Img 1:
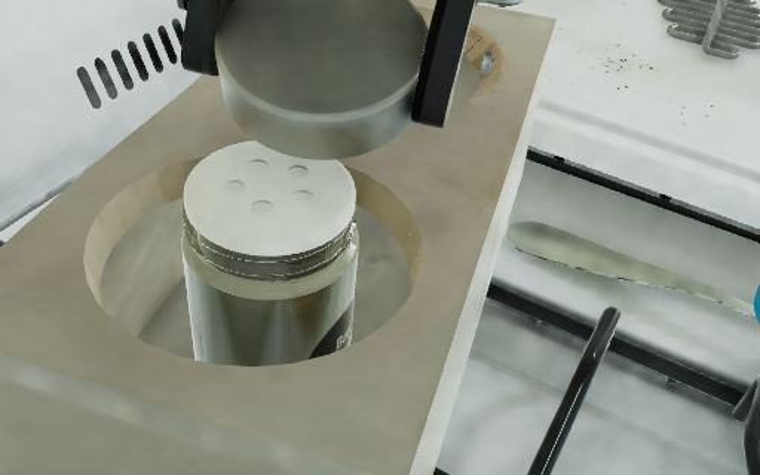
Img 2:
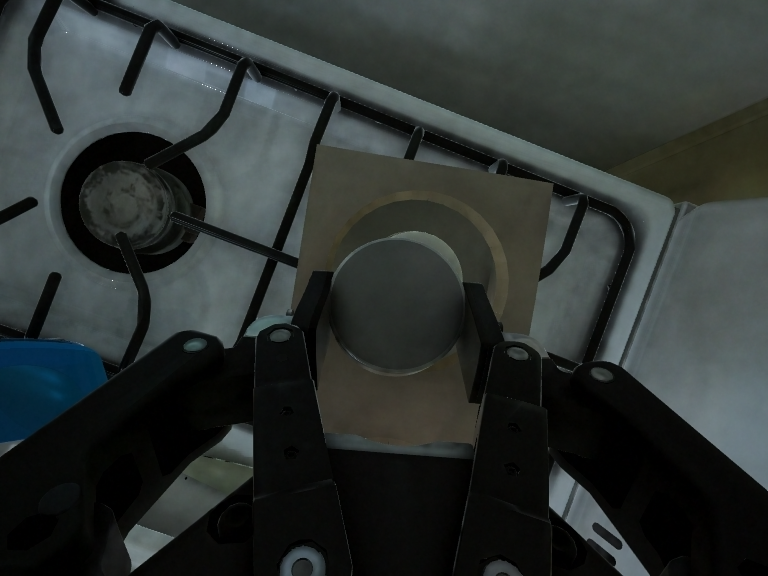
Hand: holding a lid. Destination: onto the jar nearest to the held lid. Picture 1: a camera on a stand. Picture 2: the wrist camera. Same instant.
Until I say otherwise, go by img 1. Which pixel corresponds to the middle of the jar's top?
x=270, y=184

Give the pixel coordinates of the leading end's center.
x=325, y=82

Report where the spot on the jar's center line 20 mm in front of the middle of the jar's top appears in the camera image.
x=269, y=110

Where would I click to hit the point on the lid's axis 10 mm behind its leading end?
x=323, y=48

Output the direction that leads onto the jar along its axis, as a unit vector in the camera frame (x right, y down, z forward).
[-0.08, 0.75, 0.65]

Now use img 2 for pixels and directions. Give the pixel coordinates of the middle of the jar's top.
x=414, y=280

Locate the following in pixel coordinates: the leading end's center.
x=394, y=310

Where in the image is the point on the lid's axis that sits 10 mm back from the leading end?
x=396, y=304

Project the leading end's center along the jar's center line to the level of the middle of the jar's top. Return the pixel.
x=390, y=306

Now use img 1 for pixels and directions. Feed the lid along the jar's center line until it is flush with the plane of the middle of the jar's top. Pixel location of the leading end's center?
x=321, y=165

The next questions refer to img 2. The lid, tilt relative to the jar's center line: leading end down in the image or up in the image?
down

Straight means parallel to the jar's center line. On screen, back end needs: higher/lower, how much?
Lower, 17°

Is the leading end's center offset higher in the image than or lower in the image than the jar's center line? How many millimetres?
10.5 mm lower

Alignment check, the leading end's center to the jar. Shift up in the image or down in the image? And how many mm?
10.5 mm up

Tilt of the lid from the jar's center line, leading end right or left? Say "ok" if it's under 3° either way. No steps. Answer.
ok
